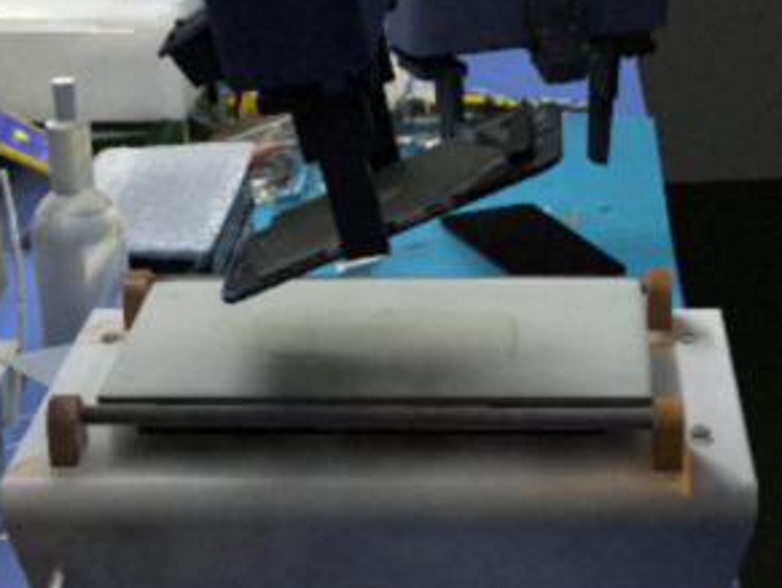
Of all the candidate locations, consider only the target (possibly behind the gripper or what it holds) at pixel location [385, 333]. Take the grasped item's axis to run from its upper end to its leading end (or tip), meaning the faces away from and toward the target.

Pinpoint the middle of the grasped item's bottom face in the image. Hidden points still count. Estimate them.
[394, 207]
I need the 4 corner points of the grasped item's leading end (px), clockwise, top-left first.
[242, 244], [562, 104], [564, 164], [221, 312]
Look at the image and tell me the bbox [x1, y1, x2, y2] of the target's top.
[94, 278, 657, 397]
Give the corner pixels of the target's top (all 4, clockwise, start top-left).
[151, 278], [642, 278], [657, 397], [94, 396]
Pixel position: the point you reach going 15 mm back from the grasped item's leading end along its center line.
[375, 171]
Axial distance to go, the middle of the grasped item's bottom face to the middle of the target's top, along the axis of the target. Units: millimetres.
52.8 mm
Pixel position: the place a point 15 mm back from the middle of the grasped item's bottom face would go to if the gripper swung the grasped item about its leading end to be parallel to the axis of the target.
[392, 166]
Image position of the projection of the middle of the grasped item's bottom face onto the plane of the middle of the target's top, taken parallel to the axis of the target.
[398, 344]
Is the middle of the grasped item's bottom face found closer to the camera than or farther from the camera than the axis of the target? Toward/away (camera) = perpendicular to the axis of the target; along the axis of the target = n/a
Closer
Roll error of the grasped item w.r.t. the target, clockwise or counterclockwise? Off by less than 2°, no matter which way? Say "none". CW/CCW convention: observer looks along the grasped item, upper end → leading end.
none
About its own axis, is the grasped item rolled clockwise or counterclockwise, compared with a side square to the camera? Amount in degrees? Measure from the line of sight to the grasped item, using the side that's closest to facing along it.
Clockwise, 13°
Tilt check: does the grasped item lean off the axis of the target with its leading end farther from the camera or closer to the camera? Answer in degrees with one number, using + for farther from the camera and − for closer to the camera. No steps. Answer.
1
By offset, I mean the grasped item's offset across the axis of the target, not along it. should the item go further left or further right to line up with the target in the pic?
further left
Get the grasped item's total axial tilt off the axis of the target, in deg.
25°
